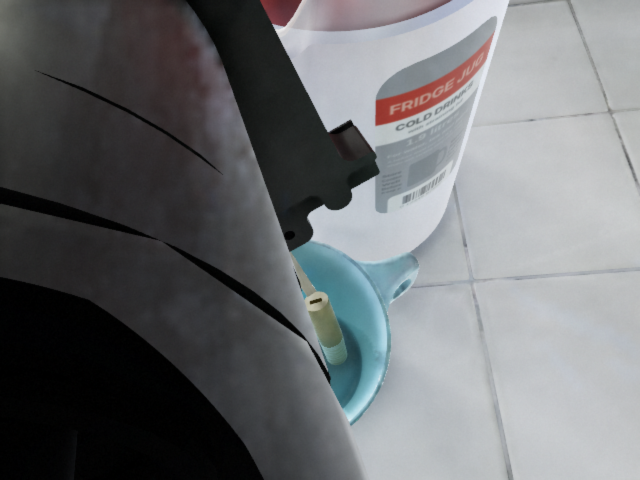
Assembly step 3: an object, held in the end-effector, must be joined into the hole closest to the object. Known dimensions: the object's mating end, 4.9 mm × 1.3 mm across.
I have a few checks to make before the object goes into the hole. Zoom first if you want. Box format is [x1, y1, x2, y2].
[260, 240, 360, 340]
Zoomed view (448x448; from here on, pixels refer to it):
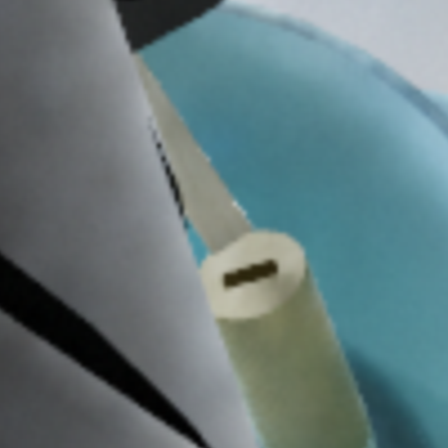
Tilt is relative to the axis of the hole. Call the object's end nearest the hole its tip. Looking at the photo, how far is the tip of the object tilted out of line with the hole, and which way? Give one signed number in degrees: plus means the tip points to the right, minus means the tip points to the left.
9°
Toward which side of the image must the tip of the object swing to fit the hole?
Left
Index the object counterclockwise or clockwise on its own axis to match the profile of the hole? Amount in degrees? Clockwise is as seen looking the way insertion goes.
Unclear from this view: somewhere between 29 degrees clockwise and 1 degree counterclockwise. A closer look or another angle would help.
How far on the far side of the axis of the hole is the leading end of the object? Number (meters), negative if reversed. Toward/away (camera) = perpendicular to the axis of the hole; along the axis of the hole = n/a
0.0019
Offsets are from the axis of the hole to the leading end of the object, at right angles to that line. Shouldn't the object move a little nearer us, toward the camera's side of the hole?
Yes
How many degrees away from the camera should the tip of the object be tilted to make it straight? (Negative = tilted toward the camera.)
11°
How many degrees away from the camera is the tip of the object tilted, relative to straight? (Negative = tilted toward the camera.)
-11°
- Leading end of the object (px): [231, 240]
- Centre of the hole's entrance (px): [249, 274]
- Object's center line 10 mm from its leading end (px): [183, 168]
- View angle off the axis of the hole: 45 degrees
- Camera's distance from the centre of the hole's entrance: 22.4 cm
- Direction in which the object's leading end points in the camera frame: [0.46, 0.76, 0.46]
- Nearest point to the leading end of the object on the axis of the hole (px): [240, 251]
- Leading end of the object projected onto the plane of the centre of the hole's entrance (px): [241, 263]
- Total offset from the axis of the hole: 0.0020 m
